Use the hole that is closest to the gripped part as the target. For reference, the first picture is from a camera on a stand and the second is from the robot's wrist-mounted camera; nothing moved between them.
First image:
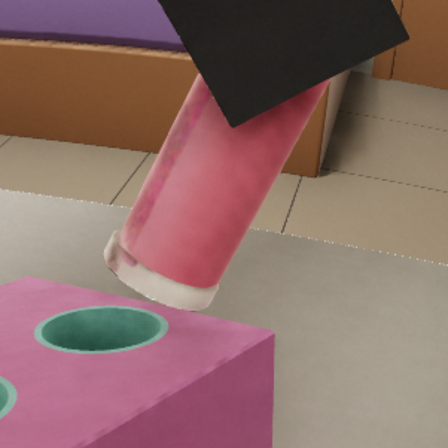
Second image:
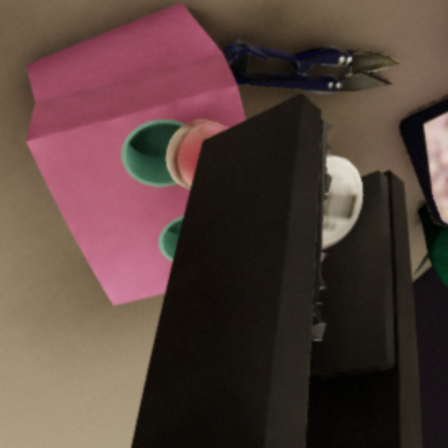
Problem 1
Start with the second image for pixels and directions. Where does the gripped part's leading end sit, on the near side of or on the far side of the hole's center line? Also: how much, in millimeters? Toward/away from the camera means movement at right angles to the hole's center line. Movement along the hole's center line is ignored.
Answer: Near side, 4.7 mm
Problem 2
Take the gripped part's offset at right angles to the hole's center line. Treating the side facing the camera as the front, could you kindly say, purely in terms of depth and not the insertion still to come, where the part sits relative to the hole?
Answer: In front of it
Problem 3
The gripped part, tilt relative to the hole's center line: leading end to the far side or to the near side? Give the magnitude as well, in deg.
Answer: Far side, 16°
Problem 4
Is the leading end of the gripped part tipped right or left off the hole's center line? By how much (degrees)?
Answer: Left, 22°
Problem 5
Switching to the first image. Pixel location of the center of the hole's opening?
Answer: [100, 327]
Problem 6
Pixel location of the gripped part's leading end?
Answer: [156, 278]
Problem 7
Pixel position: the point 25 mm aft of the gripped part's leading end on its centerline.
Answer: [219, 155]
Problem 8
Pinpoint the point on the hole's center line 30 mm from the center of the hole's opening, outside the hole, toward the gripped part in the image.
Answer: [91, 169]
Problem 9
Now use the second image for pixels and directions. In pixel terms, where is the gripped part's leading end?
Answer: [198, 154]
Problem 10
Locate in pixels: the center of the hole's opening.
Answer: [162, 154]
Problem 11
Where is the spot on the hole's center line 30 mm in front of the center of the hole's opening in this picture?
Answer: [173, 215]
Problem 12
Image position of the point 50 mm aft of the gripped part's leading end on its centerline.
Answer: [306, 196]
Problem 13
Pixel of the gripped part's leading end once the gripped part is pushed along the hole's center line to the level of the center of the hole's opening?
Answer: [193, 135]
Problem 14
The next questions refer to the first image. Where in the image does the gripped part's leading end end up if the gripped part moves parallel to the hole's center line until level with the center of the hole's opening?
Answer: [158, 333]
